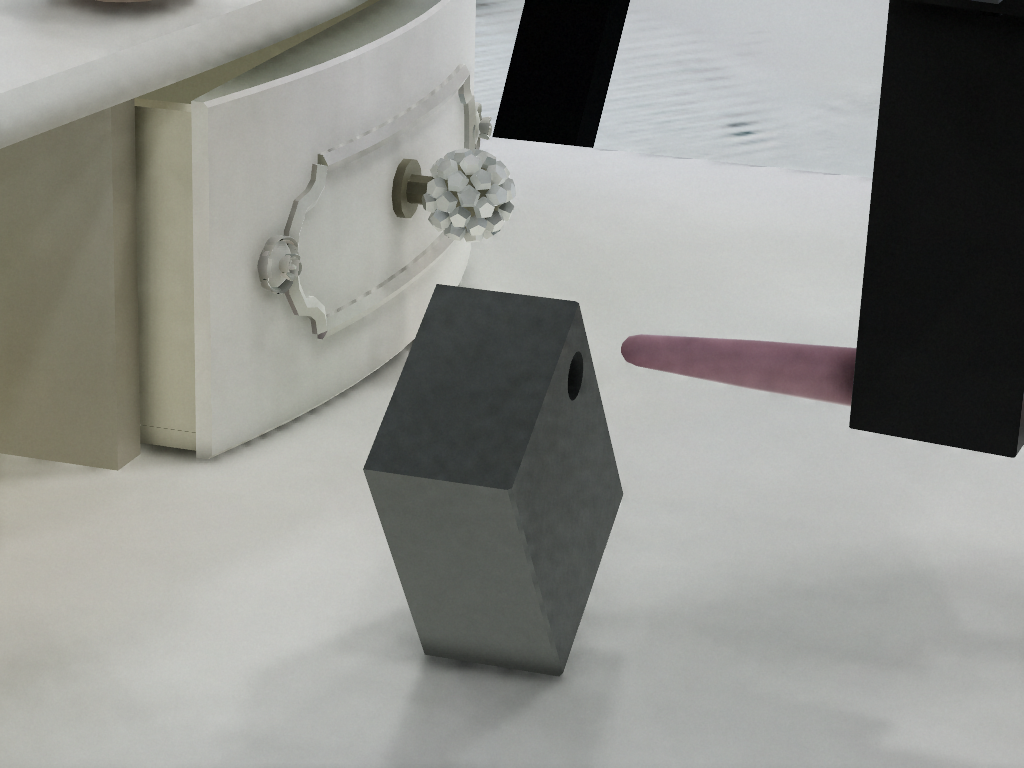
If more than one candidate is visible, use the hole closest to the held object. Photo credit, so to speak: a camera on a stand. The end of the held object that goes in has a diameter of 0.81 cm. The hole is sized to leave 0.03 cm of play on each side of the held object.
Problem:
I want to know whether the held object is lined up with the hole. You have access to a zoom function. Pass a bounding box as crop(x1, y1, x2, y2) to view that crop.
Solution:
crop(510, 220, 790, 500)
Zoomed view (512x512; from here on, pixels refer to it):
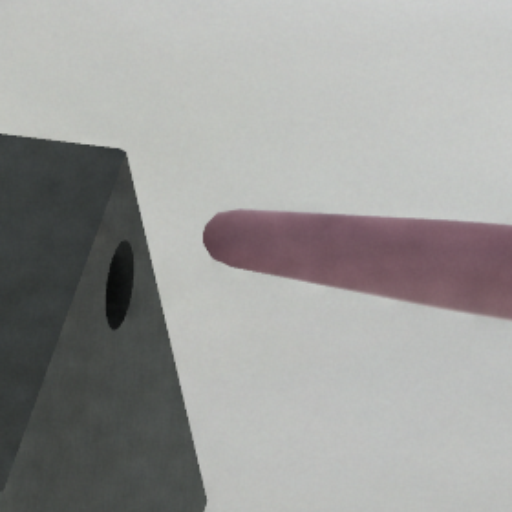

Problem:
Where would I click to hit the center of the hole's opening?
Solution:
(119,285)

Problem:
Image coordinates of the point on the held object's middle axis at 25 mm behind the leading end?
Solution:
(454,265)

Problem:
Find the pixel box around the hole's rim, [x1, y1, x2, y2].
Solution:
[105, 240, 134, 329]

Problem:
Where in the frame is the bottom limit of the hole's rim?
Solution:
(113,330)

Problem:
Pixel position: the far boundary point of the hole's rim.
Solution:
(132,286)

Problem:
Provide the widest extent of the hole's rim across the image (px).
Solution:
90 px

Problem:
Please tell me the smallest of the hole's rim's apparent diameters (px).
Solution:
26 px

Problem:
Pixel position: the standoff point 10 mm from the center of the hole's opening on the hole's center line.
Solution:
(218,298)

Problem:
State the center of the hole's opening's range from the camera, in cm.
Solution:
56.7 cm

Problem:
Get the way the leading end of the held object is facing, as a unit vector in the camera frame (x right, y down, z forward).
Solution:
[-0.94, -0.12, 0.33]

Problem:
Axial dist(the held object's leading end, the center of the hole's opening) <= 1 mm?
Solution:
no

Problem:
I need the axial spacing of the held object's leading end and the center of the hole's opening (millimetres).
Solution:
6.6 mm

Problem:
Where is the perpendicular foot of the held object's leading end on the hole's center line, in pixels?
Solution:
(184,293)

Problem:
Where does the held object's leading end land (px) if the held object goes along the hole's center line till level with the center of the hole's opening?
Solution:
(141,225)

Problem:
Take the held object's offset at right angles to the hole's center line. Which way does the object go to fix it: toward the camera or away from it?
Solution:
Toward the camera, 4.8 mm.

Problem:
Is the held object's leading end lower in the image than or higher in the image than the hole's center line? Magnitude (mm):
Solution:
higher, 6.0 mm

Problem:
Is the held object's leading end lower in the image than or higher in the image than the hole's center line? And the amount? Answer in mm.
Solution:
higher, 6.0 mm

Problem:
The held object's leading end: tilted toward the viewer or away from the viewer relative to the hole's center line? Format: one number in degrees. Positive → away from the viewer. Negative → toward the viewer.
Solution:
1.4
